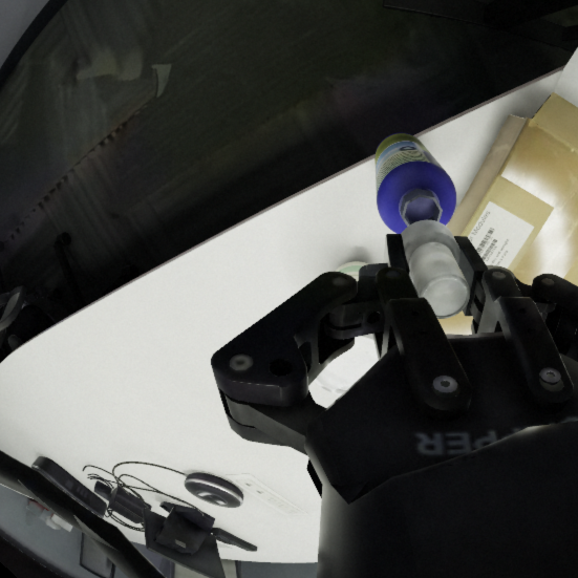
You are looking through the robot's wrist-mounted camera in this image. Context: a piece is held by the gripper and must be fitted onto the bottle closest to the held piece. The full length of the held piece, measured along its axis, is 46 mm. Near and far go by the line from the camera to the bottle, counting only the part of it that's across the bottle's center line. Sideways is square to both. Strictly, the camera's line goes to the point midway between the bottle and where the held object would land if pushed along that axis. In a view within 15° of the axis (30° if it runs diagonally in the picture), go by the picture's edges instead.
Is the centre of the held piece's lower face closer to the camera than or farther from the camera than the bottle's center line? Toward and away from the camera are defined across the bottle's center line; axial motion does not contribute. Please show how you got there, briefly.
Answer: Leading end at (425, 248), bottle at (422, 214)
Gap along the axis ≈ 35.3 mm
Pushed straight on, it lands at (416, 220)
Its miss has a component of 4.1 px farther from the camera
Scale that way ≈ 1.63 px/mm
Offset = 4.1 / 1.63 = 2.5 mm
=> Farther
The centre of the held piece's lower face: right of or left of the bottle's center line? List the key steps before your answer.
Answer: Leading end at (425, 248), bottle at (422, 214)
Gap along the axis ≈ 35.3 mm
Pushed straight on, it lands at (416, 220)
Its miss has a component of 7.8 px left
Scale that way ≈ 1.77 px/mm
Offset = 7.8 / 1.77 = 4.4 mm
=> Left
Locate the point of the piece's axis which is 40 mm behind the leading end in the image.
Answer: (442, 290)
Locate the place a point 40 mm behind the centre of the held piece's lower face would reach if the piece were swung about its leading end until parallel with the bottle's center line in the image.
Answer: (440, 294)
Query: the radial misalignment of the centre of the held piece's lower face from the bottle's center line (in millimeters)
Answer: 5.1 mm
